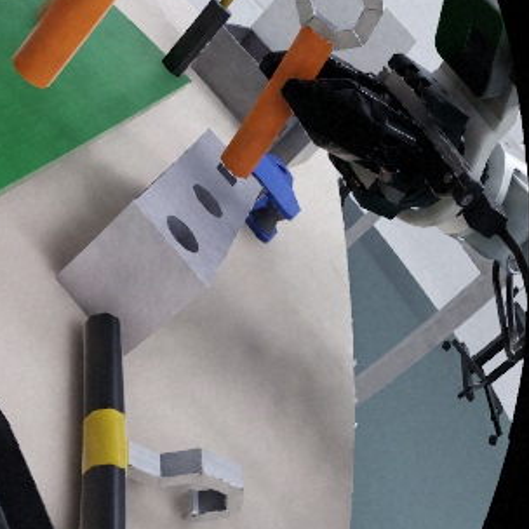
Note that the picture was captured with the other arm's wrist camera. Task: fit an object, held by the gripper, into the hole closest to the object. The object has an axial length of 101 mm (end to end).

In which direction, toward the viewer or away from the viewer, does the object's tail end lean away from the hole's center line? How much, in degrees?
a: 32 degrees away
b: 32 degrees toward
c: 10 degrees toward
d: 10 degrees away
c

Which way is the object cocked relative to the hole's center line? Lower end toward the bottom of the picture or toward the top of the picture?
Down

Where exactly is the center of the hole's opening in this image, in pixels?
[207, 200]

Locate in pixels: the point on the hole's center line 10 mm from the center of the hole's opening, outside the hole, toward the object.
[223, 185]

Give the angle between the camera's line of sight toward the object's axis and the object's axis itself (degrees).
65 degrees

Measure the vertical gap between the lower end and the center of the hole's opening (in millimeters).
18.2 mm

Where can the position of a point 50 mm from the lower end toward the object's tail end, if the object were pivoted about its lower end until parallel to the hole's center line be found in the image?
[313, 81]

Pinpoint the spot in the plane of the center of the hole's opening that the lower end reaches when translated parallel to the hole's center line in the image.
[206, 194]

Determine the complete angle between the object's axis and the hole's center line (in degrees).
13 degrees
